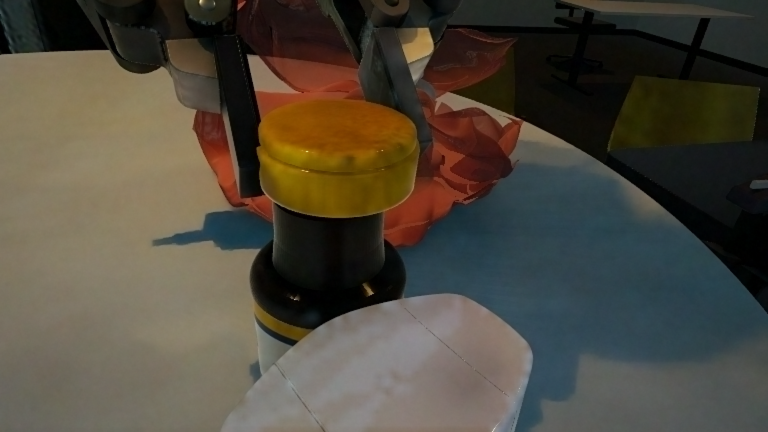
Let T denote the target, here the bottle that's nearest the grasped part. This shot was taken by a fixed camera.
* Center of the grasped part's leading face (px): (338, 177)
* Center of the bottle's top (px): (329, 191)
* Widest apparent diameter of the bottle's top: 115 px
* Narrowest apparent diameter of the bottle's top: 54 px
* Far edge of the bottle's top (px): (329, 166)
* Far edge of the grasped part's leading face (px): (337, 146)
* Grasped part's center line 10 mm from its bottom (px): (338, 142)
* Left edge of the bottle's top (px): (271, 191)
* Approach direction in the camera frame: [-0.05, 0.85, 0.52]
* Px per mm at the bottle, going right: 3.6
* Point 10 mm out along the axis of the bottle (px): (329, 158)
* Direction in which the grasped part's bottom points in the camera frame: [-0.06, 0.85, 0.52]
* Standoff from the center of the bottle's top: 7.2 mm
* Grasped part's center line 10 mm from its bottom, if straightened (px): (338, 142)
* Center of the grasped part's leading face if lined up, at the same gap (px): (329, 168)
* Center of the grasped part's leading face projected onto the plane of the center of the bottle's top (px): (338, 201)
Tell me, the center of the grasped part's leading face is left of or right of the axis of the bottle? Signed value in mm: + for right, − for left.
2.4
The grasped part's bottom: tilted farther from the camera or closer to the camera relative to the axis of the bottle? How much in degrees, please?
0°
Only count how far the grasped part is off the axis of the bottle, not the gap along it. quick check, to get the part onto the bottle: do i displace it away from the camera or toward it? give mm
away from the camera, 5.7 mm
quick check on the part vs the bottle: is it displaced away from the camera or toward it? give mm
toward the camera, 5.7 mm
